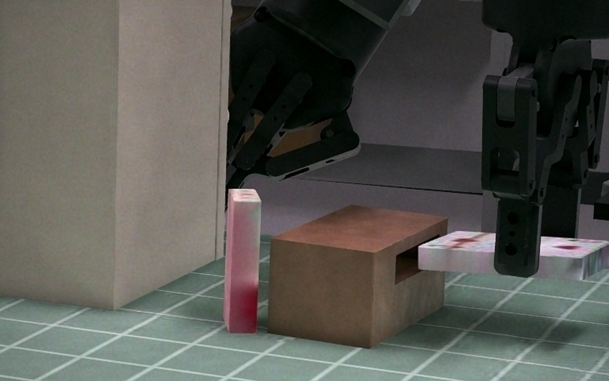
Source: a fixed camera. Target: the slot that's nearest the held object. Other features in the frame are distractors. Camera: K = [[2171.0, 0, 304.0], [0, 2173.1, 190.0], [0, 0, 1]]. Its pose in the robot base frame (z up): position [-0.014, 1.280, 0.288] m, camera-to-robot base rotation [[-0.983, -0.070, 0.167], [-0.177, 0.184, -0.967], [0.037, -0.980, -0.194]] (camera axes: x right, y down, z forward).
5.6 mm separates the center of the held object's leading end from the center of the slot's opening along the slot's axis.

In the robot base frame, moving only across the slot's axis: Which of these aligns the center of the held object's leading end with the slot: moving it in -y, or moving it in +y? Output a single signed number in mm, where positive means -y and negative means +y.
-12.0
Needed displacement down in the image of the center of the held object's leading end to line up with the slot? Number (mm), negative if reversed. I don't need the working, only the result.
+6.3
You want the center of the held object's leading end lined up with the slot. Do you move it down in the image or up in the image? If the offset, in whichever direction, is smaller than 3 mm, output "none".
down
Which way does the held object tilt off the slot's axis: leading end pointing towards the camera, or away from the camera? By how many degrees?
0°
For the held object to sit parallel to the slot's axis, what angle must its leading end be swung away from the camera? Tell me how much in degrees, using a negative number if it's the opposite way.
0
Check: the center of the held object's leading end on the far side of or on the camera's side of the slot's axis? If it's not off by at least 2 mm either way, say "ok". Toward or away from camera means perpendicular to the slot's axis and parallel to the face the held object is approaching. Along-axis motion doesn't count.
far side
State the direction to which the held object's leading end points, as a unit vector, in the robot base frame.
[0.97, -0.25, -0.06]
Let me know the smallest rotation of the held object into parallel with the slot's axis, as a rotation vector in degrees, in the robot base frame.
[-1, -3, 0]
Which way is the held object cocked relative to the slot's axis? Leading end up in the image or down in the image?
down
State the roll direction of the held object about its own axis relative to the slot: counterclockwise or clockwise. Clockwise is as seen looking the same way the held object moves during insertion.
clockwise
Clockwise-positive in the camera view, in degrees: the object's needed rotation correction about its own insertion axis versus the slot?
-2°
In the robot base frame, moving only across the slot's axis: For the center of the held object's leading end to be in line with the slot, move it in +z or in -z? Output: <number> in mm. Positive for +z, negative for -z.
-3.5
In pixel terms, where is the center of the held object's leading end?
(436, 249)
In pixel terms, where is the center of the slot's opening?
(417, 258)
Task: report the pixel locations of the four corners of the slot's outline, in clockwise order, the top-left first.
(396, 255), (439, 233), (438, 262), (394, 285)
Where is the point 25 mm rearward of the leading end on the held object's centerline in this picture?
(480, 252)
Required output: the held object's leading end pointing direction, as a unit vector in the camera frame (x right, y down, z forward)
[-0.91, -0.06, 0.41]
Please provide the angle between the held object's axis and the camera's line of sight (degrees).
69
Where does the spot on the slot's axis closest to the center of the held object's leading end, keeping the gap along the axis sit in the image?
(427, 260)
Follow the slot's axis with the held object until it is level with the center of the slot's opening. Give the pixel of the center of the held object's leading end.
(426, 248)
